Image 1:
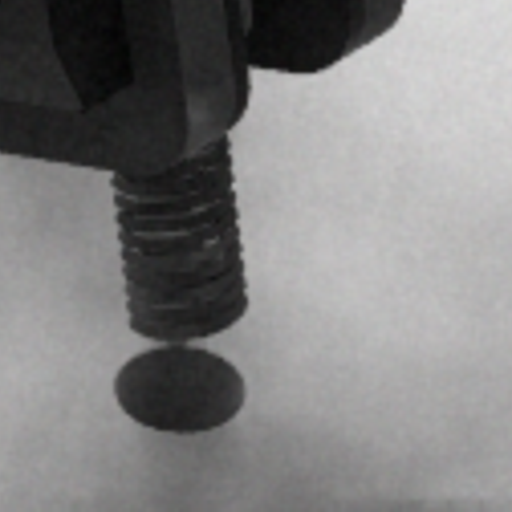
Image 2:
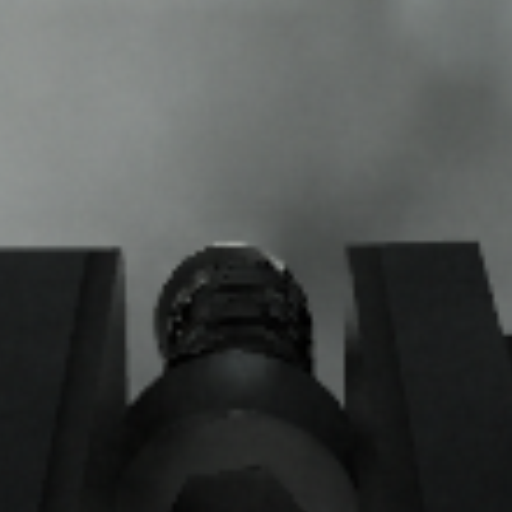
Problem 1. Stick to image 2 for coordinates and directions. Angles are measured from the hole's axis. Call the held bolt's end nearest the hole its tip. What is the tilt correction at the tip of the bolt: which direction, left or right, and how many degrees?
Left, 6°
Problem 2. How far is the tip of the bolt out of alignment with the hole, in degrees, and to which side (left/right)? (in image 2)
6 degrees, right
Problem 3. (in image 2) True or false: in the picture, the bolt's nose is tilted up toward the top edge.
True
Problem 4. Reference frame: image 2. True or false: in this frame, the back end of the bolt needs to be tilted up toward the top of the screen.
True
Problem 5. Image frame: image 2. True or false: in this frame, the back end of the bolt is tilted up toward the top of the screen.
False
